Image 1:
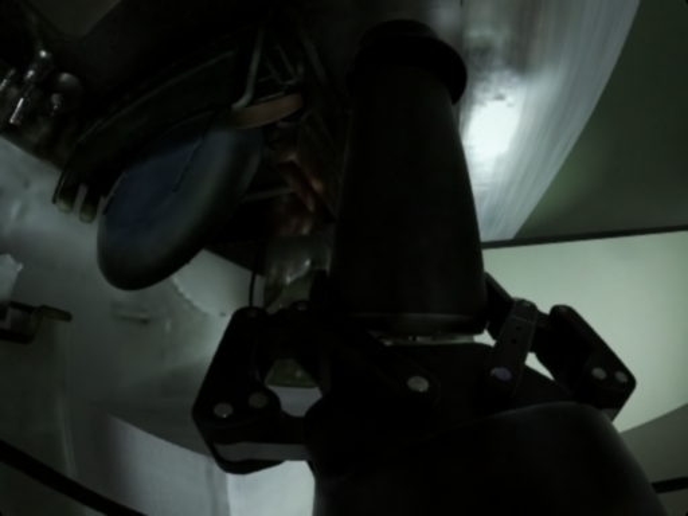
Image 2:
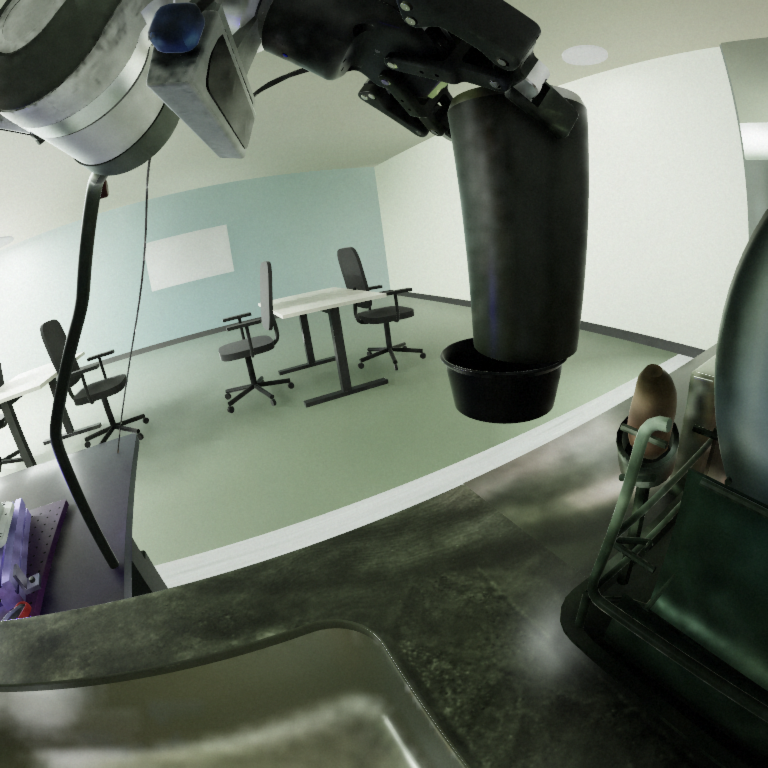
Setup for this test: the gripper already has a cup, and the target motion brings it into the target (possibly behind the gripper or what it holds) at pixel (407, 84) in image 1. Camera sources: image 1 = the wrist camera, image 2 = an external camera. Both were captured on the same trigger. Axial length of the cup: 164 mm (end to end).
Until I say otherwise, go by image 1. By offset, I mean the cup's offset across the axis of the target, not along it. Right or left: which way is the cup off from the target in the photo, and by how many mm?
Left, 6.7 mm
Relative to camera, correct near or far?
Near
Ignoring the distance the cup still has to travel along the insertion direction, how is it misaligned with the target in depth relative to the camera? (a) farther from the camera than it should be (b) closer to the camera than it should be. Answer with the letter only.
a
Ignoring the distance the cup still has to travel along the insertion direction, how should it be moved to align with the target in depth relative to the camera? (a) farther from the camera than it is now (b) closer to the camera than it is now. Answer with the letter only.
b
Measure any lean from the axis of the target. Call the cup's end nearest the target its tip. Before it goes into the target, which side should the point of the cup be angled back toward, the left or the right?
It should be angled back toward the left.
